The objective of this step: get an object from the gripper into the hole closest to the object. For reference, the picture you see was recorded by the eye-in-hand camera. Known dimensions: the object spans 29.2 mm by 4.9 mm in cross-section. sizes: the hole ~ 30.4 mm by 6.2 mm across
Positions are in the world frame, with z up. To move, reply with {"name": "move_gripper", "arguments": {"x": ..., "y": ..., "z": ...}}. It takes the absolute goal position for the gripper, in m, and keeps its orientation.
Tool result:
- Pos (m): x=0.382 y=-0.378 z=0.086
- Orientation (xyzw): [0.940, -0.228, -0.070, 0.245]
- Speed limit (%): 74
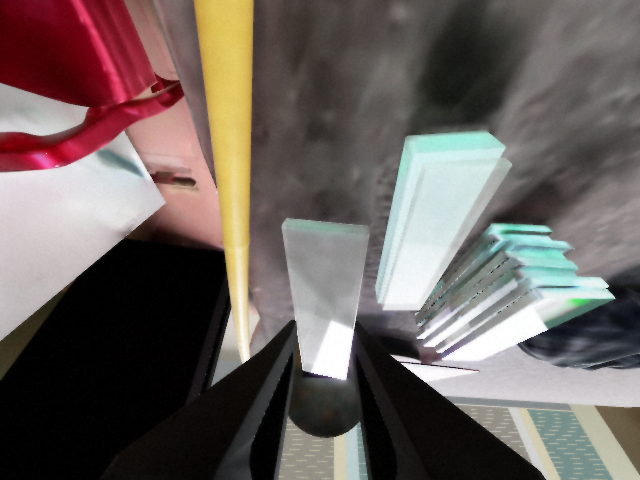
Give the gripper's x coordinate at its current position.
0.382 m
